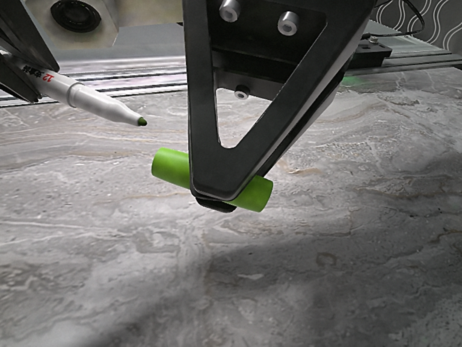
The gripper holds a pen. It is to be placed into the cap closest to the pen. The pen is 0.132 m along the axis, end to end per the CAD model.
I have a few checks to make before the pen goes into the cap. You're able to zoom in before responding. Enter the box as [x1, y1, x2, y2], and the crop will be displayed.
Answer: [10, 40, 180, 210]
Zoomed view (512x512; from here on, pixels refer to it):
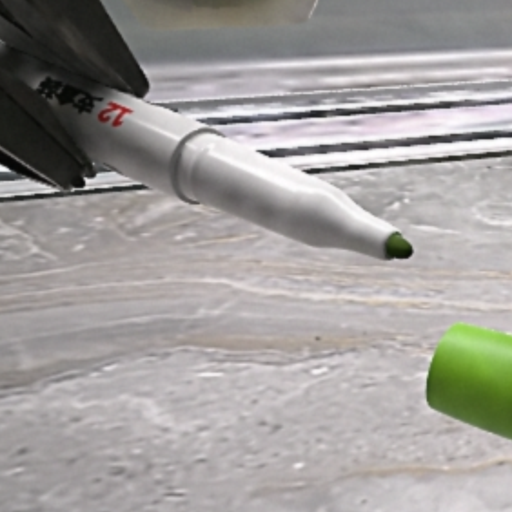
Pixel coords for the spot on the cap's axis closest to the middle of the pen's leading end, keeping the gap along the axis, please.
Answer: [396, 349]
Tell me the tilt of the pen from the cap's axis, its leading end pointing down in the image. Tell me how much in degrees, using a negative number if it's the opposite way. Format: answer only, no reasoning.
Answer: 5
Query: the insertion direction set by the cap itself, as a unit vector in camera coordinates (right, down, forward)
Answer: [0.94, 0.30, -0.14]
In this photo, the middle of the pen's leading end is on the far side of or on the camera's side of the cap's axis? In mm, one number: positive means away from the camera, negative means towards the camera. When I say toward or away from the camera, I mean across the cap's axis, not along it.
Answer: -4.2
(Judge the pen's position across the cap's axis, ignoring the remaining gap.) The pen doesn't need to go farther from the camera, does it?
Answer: Yes, it does.
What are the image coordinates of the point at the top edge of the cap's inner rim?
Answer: [459, 327]
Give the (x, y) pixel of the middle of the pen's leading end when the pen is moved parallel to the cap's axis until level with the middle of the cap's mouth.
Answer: [464, 269]
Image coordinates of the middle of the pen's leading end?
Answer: [411, 253]
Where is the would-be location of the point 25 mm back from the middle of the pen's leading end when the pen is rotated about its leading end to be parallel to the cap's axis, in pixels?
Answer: [221, 194]
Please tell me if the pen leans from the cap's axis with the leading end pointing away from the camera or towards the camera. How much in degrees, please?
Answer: 9 degrees towards
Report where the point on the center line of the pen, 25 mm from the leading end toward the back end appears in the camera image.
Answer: [247, 185]
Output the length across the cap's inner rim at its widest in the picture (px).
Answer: 79
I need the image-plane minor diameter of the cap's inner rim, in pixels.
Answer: 28
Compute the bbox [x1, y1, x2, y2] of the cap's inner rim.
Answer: [428, 328, 464, 403]
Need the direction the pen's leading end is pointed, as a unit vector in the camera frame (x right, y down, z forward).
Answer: [0.88, 0.38, -0.29]
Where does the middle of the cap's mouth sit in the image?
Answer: [447, 365]
